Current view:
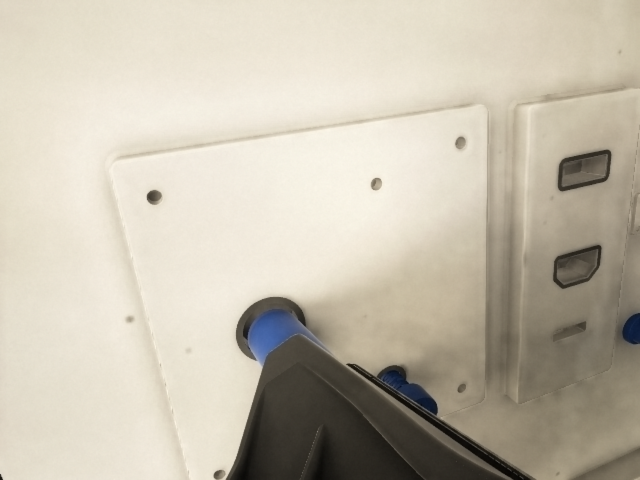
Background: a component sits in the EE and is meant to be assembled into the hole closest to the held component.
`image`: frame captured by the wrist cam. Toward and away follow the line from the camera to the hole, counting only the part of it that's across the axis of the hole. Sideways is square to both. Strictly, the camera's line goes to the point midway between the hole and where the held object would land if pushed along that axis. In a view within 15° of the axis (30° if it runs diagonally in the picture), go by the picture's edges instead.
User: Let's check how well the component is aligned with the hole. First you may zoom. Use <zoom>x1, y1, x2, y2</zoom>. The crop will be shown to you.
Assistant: <zoom>220, 280, 320, 380</zoom>
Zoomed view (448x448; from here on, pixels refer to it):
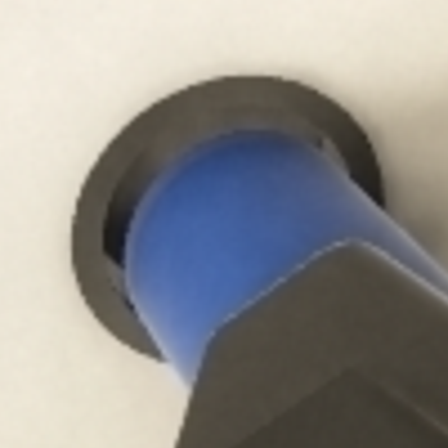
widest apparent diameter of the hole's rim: 263 px
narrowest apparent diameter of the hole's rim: 222 px
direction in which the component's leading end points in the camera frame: [-0.39, -0.19, 0.90]
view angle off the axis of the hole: 31 degrees
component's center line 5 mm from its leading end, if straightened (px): (260, 279)
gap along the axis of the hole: 2.3 mm
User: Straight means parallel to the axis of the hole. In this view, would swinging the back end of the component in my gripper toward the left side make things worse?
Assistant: No
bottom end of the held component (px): (240, 243)
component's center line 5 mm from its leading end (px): (264, 272)
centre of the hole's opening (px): (231, 224)
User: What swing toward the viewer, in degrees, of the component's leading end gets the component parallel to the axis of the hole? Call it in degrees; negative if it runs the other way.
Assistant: 3
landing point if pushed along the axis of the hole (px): (231, 226)
